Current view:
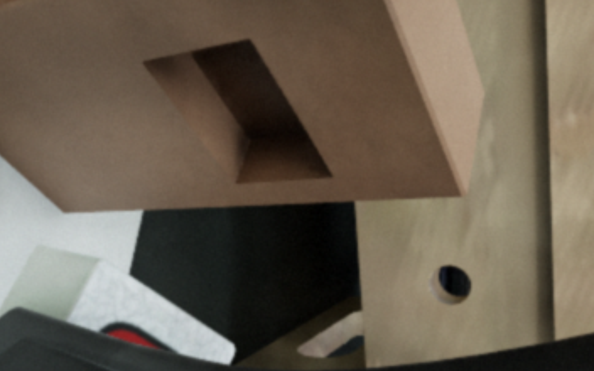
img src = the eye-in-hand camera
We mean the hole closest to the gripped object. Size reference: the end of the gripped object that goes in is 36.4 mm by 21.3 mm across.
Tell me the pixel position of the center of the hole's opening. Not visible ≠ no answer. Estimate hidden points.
[241, 122]
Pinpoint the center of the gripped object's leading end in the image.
[139, 294]
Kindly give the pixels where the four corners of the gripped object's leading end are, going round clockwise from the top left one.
[36, 240], [101, 255], [238, 346], [167, 323]
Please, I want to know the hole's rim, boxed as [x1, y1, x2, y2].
[140, 38, 334, 184]
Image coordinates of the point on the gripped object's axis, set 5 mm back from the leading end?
[127, 319]
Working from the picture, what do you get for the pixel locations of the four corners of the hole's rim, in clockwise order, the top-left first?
[140, 61], [250, 38], [334, 177], [234, 184]
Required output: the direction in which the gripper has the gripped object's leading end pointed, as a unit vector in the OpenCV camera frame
[0.44, -0.87, 0.21]
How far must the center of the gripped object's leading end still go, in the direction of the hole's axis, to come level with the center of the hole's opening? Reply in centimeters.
3.58 cm
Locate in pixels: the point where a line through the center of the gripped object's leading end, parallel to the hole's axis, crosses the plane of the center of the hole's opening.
[197, 139]
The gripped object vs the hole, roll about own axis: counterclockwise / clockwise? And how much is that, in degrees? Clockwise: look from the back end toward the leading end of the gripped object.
Counterclockwise, 9.2°
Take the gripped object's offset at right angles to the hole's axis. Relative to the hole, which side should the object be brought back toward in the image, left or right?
Right
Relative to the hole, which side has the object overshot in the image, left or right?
Left
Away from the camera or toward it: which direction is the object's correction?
Toward the camera.
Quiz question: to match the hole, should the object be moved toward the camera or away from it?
Toward it
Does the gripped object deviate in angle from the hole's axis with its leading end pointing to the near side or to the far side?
Near side
